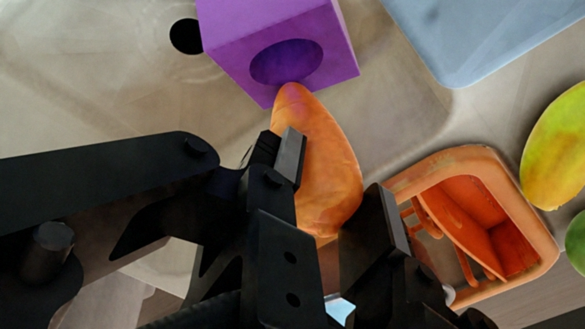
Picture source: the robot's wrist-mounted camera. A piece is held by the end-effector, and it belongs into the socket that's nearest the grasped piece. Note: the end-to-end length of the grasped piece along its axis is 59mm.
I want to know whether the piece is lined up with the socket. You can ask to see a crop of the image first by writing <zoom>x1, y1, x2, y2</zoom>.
<zoom>130, 20, 420, 310</zoom>
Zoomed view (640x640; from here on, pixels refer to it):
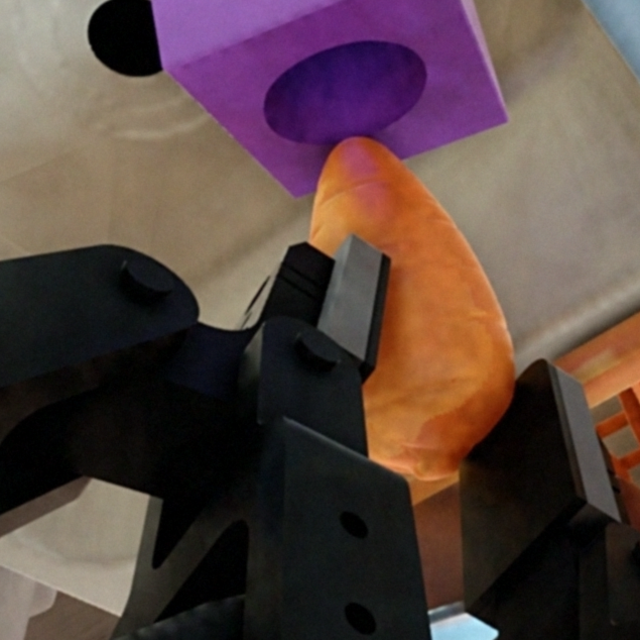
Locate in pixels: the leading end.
(355, 142)
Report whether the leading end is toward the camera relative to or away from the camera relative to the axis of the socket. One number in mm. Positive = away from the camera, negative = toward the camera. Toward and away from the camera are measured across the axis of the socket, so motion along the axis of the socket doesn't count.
+13.9
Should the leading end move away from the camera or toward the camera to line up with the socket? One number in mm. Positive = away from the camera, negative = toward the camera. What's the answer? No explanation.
-13.9
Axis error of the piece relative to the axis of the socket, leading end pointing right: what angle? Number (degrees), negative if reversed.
-1
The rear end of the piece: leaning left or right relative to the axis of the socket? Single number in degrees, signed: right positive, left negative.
+1
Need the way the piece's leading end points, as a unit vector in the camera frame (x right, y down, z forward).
[-0.22, -0.91, 0.35]
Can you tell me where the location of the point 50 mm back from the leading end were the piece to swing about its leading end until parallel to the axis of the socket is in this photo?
(421, 421)
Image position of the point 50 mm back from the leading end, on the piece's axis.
(427, 419)
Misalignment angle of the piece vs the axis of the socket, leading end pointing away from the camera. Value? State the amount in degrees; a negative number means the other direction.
0
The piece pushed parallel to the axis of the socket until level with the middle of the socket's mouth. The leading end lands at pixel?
(354, 141)
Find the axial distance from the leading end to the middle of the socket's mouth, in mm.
0.3 mm
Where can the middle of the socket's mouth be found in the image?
(346, 96)
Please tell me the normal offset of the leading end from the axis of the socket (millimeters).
13.9 mm
